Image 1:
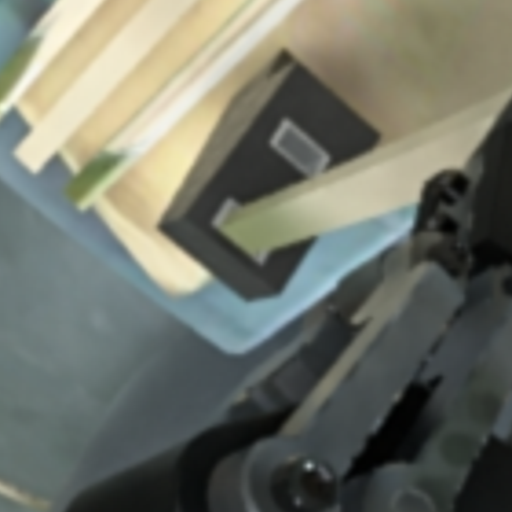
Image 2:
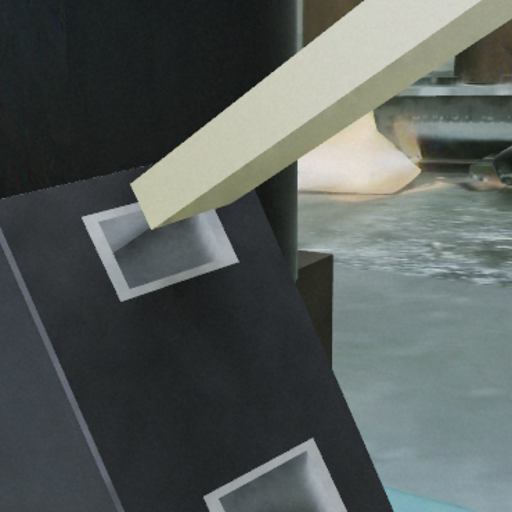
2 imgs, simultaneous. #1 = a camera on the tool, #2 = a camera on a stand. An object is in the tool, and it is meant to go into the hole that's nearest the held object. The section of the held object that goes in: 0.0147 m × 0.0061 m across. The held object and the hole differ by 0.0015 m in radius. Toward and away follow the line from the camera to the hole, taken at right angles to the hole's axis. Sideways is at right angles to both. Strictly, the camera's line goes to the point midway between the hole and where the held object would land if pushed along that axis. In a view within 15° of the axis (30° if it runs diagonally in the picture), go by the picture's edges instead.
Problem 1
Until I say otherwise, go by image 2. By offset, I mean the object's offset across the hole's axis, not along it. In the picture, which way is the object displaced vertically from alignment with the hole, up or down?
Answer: Up
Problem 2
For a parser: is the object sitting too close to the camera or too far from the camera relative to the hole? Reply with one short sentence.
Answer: It is too far from the camera.
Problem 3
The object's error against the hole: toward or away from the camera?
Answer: Away
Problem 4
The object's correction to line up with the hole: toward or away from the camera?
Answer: Toward
